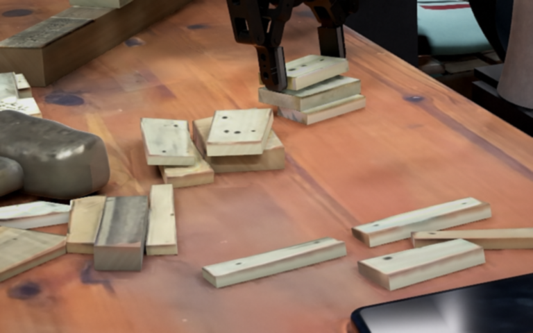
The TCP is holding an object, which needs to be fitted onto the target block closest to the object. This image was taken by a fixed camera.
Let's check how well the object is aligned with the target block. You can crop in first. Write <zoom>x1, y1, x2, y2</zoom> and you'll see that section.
<zoom>190, 0, 400, 210</zoom>
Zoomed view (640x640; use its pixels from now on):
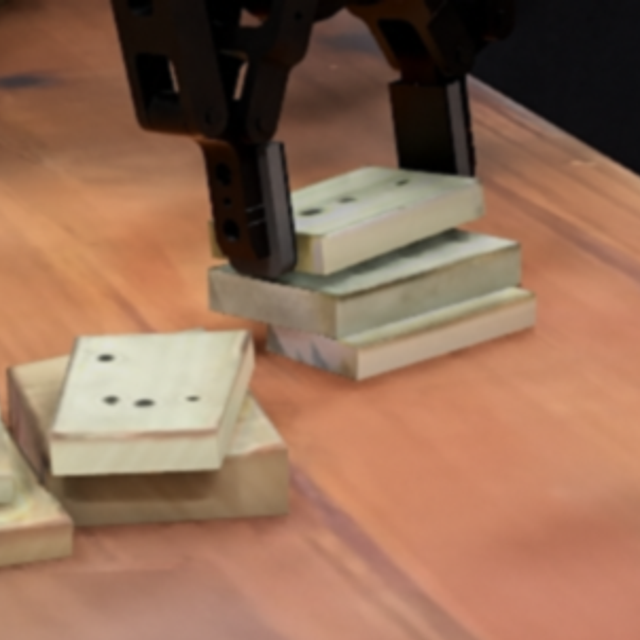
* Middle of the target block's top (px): [364, 255]
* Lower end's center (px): [348, 237]
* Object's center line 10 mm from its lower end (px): [344, 203]
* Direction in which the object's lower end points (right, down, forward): [0.13, 0.94, 0.31]
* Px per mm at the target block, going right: 3.5
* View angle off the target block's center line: 73 degrees
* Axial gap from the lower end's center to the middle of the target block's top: 2.5 mm
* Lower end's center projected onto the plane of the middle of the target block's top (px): [348, 246]
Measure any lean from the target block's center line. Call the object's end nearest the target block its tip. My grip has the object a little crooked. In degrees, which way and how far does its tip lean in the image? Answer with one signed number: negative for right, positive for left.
-4°
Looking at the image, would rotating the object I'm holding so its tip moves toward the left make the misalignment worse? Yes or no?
No
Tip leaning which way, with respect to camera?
Toward the camera.
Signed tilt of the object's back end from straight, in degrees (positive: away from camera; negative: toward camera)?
+2°
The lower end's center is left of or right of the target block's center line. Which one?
Left
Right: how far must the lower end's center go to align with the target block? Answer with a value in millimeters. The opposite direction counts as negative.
+4.3
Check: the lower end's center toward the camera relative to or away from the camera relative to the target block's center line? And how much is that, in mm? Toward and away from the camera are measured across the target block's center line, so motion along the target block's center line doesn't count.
Away, 9.7 mm
